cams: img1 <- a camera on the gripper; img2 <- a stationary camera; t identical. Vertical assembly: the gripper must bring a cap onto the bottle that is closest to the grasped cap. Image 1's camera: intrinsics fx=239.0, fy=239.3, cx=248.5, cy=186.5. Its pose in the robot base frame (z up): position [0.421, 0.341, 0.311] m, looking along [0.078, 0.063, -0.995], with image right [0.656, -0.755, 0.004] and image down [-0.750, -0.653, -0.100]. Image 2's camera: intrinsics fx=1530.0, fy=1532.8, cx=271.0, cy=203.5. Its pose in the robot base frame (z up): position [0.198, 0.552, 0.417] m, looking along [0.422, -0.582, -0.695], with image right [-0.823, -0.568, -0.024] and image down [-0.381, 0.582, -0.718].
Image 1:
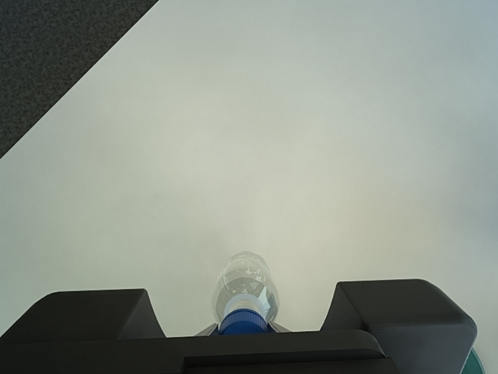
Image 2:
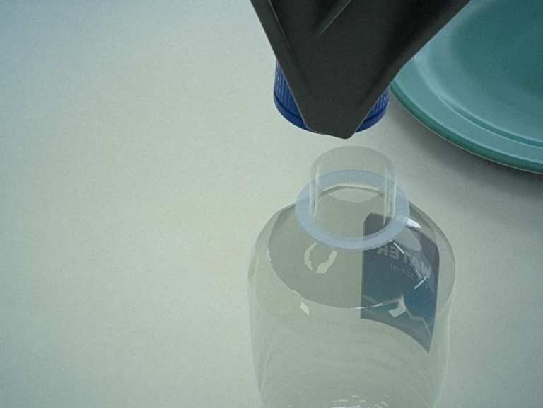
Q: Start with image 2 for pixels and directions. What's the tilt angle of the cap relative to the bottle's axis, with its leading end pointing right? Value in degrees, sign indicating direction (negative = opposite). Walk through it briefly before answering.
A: Leading end at (330, 98)
10 mm back along its center line: (333, 67)
If it were straight, that would be at (330, 68)
The difference has a component of 2.7 px right
At about 3.9 px/mm, that's 2.7 / 3.9 = 0.7 mm
Its back end leans asin(0.7 / 10) = 4° that way, so its leading end points left
So: -4

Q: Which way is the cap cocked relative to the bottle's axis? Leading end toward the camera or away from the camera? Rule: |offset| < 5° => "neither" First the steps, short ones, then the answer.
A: Leading end at (330, 98)
10 mm back along its center line: (333, 67)
If it were straight, that would be at (330, 68)
The difference has a component of 0.3 px away from the camera
At about 2.47 px/mm, that's 0.3 / 2.47 = 0.1 mm
Its back end leans asin(0.1 / 10) = 1° that way, so its leading end points toward the camera
So: neither

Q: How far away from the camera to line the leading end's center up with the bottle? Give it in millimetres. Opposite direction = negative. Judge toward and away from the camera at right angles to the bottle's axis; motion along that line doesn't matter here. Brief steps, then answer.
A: Image 2: leading end at (330, 98), bottle at (353, 174)
Image 1: leading end at (243, 333), bottle at (244, 322)
Let g be the gap along the axis, d the offset away from image 2's camera, and s the offset to the right in image 2
s ≈ -6.2 mm
In image 2 it looks 19.9 mm out along the axis: 0.73 g + 0.68 d + 0.01 s = 19.9
In image 1 it looks -0.2 mm across the axis (right is positive): 0.99 d - 0.12 s = -0.2
Solving: g = 28.2 mm, d = -1.0 mm
So: +1.0

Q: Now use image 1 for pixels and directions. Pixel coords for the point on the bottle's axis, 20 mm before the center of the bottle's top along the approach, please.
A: (243, 337)

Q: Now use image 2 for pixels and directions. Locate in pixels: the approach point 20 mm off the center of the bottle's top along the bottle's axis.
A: (354, 119)

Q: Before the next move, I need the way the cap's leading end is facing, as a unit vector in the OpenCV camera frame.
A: [-0.04, 0.72, 0.69]

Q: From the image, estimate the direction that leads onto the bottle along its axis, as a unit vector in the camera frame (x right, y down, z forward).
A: [0.02, 0.72, 0.70]

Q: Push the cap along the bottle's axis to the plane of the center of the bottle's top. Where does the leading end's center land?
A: (330, 176)

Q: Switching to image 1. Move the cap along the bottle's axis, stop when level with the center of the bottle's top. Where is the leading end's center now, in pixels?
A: (244, 313)

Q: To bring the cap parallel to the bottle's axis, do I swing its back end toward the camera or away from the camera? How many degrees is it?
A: Toward, 4°

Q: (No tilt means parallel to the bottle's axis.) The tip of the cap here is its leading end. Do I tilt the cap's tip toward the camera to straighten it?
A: No.
